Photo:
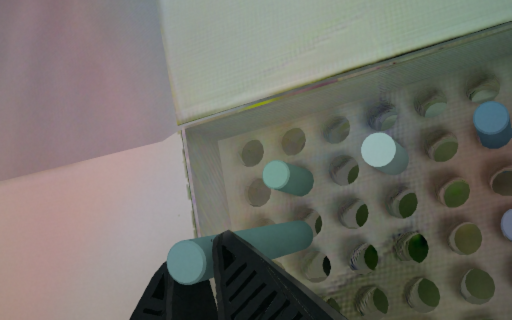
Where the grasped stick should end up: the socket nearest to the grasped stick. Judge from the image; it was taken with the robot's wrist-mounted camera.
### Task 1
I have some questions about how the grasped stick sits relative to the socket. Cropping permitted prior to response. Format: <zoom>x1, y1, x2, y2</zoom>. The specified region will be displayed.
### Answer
<zoom>230, 180, 330, 280</zoom>
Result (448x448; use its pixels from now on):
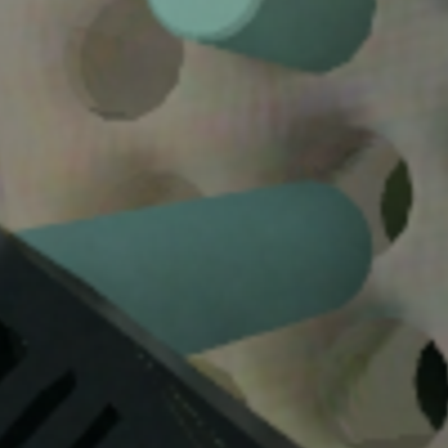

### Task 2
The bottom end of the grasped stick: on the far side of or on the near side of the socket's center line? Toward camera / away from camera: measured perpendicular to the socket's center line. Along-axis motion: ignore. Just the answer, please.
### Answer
far side

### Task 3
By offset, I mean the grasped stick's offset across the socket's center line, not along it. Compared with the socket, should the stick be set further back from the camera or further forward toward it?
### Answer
Further forward

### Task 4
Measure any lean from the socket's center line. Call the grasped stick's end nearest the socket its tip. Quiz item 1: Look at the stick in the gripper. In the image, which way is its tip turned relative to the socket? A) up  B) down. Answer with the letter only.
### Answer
A

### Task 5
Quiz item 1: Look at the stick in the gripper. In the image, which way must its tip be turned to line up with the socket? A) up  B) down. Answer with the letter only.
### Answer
B

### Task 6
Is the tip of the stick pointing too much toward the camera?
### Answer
No

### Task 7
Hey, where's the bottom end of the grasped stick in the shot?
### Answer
x=308, y=247

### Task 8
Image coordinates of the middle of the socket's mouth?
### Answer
x=347, y=194

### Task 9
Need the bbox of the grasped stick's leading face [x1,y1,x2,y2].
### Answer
[244, 181, 372, 315]

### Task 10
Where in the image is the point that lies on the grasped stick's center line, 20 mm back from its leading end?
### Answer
x=208, y=272

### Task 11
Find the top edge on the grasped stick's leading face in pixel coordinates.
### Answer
x=313, y=180

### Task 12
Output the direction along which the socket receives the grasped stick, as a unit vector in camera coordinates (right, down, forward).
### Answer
[0.41, 0.14, 0.90]

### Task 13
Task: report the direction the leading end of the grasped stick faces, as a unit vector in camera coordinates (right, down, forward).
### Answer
[0.35, 0.05, 0.94]

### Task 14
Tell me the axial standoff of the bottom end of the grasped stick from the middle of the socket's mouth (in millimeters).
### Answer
1

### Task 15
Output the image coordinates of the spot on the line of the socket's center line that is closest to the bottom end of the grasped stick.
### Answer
x=343, y=194

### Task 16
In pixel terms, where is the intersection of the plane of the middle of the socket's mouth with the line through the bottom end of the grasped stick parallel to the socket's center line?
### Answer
x=312, y=248
